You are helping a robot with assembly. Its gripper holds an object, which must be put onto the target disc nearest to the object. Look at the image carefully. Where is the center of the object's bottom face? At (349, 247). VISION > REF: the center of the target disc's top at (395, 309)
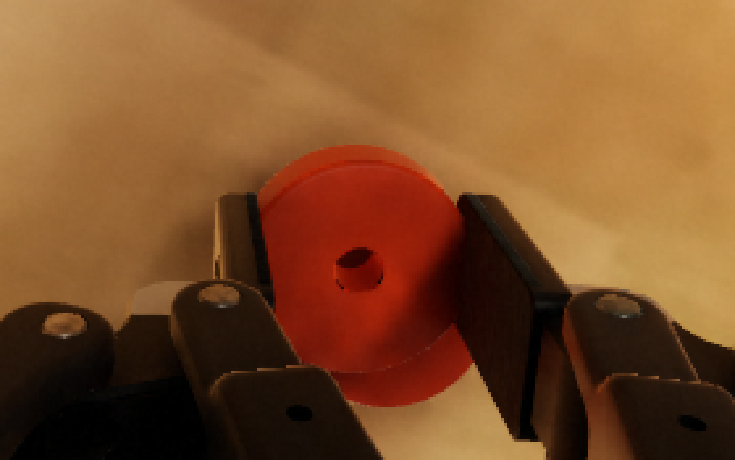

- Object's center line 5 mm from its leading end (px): (354, 259)
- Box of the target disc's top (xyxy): [293, 207, 495, 409]
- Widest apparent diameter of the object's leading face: 220 px
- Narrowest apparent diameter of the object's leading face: 202 px
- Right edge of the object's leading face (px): (459, 248)
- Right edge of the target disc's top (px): (497, 305)
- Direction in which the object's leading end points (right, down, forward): [0.00, -0.24, 0.97]
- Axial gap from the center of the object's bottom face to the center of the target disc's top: 5.4 mm
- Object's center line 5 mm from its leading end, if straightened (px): (358, 256)
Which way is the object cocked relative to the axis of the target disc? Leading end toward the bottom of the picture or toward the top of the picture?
Up
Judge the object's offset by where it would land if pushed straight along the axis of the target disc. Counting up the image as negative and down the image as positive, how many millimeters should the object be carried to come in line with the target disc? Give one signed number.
+13.4 mm
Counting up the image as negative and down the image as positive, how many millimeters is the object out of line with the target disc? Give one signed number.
-13.4 mm
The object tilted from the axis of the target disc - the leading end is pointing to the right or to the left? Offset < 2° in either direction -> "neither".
Right
